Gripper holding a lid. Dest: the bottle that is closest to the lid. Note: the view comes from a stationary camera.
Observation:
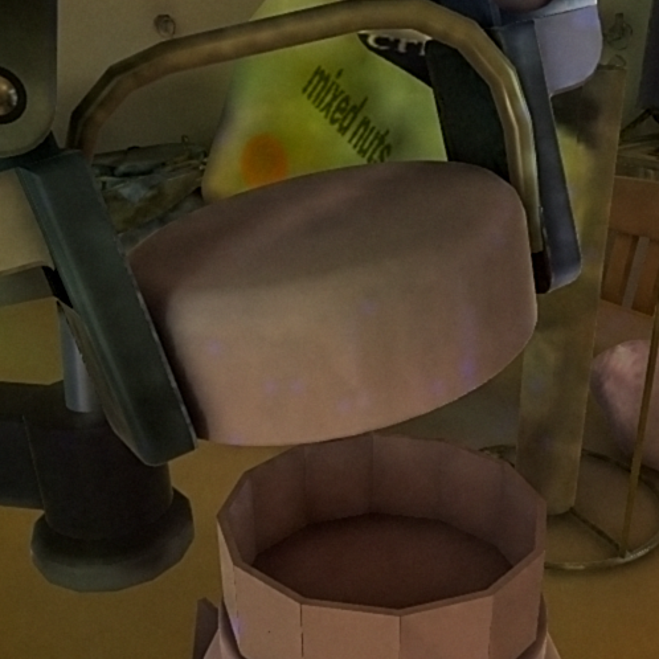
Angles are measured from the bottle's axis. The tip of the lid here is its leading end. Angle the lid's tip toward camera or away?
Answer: toward
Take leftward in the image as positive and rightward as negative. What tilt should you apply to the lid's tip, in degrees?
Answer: 11.6°
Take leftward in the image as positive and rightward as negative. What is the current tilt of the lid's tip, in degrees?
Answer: -11.6°
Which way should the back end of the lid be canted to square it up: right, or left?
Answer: It should be canted right.
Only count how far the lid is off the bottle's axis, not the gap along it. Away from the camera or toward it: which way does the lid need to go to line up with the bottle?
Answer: toward
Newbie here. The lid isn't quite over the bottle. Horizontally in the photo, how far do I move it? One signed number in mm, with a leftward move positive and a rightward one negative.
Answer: -6.7 mm
